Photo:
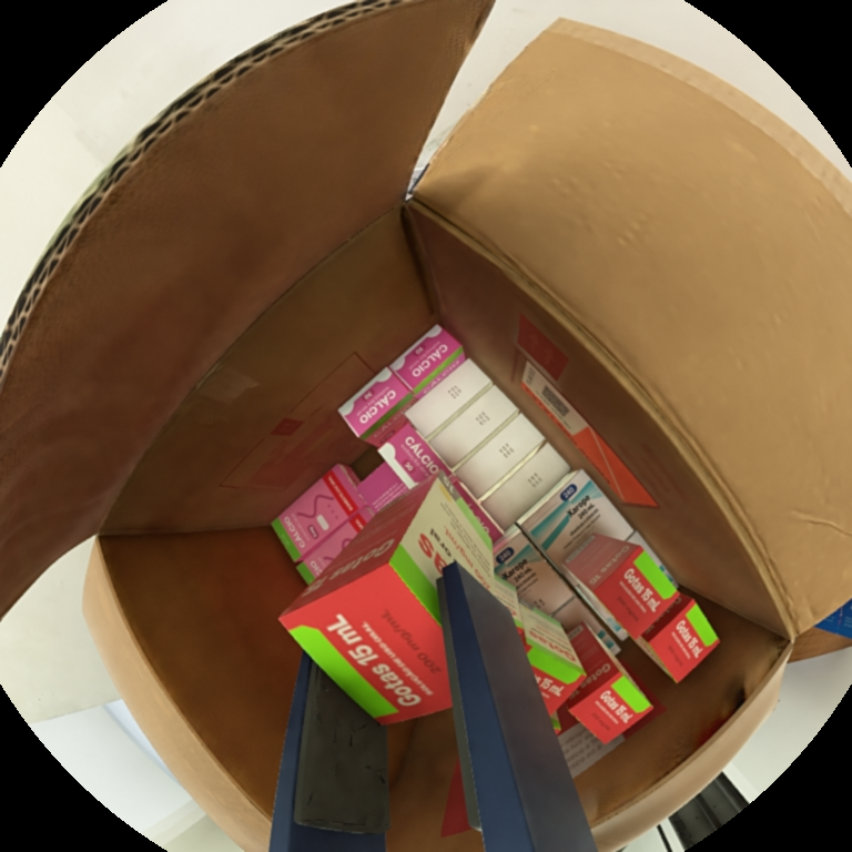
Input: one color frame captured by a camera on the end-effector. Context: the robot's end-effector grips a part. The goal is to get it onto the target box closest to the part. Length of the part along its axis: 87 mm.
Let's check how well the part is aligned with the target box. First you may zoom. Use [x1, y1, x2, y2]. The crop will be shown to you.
[250, 400, 650, 800]
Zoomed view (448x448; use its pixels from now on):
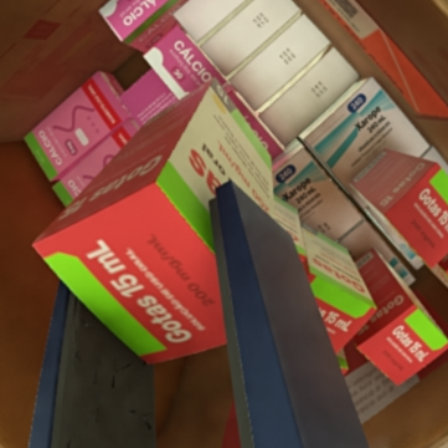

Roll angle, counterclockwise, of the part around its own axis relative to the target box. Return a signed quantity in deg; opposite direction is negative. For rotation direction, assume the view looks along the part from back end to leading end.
-7

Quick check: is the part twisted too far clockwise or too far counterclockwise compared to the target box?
clockwise
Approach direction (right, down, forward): [0.20, 0.22, 0.95]
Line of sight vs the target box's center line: 6°

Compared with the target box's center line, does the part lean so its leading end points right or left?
Left
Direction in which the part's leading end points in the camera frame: [0.15, -0.07, 0.99]

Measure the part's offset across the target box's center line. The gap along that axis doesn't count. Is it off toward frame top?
Yes

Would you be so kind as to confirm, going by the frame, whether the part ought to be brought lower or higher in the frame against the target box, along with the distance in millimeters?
Lower, 5.5 mm

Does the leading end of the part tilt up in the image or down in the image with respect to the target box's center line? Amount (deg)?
17° up

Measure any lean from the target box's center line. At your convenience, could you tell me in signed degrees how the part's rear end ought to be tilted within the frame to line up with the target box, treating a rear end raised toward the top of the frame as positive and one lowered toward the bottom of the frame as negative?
+17°
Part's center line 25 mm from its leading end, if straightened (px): (195, 143)
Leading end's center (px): (208, 139)
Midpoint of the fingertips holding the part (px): (176, 256)
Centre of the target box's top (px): (239, 137)
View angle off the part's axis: 22°

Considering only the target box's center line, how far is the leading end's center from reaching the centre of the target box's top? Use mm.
Unclear from nearly end-on: roughly 90 to 118 mm. A look from the side would help.
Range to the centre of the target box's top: 26.6 cm
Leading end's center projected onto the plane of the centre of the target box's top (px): (237, 129)
